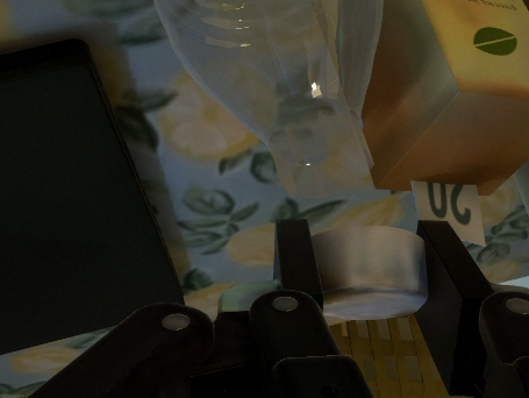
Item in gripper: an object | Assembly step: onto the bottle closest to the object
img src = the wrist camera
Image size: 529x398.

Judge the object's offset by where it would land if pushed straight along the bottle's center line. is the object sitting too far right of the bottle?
yes

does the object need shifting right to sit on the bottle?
no

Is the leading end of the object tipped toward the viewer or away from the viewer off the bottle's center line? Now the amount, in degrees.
5° toward

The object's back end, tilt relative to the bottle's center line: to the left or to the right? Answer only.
left
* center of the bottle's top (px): (327, 173)
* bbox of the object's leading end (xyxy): [299, 223, 425, 264]
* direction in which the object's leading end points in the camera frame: [0.01, -0.93, 0.38]
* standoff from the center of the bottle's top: 0.020 m
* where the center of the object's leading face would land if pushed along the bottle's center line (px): (337, 171)
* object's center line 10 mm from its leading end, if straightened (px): (374, 285)
